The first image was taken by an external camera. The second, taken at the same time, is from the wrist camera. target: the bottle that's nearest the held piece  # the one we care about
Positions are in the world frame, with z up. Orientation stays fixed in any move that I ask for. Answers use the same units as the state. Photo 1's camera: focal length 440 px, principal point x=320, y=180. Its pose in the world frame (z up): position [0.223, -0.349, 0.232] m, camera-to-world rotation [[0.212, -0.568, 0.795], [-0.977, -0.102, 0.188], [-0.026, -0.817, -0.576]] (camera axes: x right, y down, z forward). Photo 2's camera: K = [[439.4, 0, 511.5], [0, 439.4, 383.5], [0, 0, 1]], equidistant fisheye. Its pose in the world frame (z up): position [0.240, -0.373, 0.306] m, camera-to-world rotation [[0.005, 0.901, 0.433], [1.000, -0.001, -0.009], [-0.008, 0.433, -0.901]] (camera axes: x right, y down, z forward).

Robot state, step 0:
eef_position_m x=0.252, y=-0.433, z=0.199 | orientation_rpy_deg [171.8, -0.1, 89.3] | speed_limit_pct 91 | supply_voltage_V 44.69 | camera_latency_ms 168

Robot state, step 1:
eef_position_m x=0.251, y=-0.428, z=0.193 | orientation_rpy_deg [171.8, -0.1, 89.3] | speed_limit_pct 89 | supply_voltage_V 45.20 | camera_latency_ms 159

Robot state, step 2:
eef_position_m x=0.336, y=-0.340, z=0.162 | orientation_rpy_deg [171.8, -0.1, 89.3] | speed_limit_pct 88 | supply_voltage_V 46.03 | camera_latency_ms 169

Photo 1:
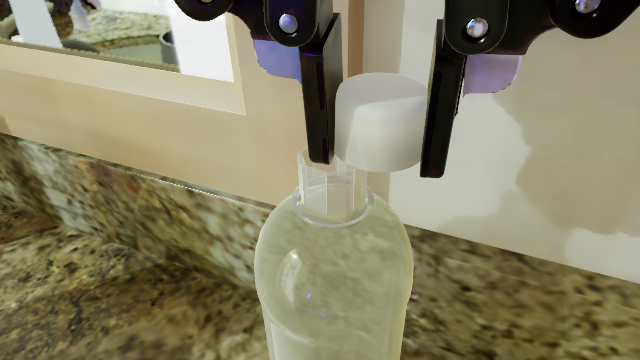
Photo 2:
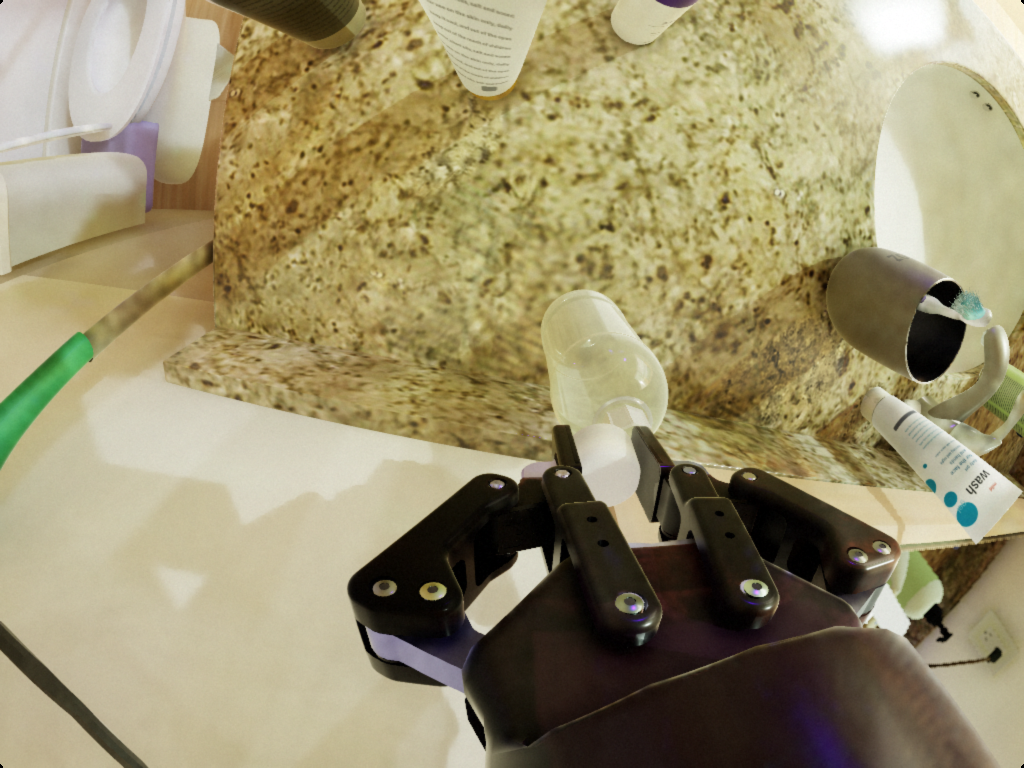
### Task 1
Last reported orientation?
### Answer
[171.8, -0.1, 89.3]
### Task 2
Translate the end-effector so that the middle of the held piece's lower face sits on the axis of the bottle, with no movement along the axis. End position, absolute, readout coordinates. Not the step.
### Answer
x=0.336, y=-0.325, z=0.162
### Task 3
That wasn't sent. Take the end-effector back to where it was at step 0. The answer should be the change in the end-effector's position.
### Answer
x=-0.084, y=-0.093, z=0.037
